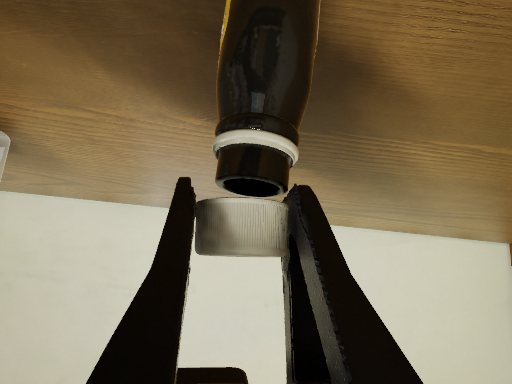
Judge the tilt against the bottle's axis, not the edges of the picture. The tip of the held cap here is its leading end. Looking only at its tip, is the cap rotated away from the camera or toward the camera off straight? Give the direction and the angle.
Toward the camera, 5°

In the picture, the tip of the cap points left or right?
left

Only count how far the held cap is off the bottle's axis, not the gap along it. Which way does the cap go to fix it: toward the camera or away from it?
Away from the camera, 2 mm.

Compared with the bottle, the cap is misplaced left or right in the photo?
Left

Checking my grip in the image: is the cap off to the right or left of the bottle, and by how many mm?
Left, 2 mm
